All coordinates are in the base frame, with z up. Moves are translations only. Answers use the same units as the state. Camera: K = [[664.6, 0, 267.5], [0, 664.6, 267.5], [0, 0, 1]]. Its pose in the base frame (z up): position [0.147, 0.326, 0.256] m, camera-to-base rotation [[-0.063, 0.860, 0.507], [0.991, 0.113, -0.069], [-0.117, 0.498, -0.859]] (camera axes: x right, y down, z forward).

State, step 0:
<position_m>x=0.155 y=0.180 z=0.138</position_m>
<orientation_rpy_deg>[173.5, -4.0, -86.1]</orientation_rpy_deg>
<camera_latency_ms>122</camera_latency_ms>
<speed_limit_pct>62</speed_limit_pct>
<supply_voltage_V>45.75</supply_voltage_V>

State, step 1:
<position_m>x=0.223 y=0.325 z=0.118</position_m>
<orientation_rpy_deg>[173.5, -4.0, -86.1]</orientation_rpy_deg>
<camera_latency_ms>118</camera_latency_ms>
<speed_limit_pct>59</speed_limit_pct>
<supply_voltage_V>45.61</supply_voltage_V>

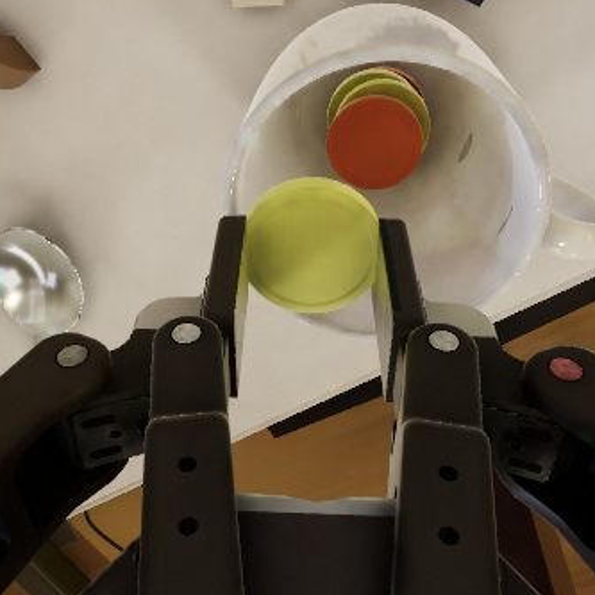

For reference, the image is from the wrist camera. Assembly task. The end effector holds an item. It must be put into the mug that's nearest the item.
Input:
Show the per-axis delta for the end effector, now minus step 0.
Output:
x=0.068 y=0.145 z=-0.020

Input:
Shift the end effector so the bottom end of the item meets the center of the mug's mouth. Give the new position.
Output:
x=0.222 y=0.342 z=0.100

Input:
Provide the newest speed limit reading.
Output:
59%
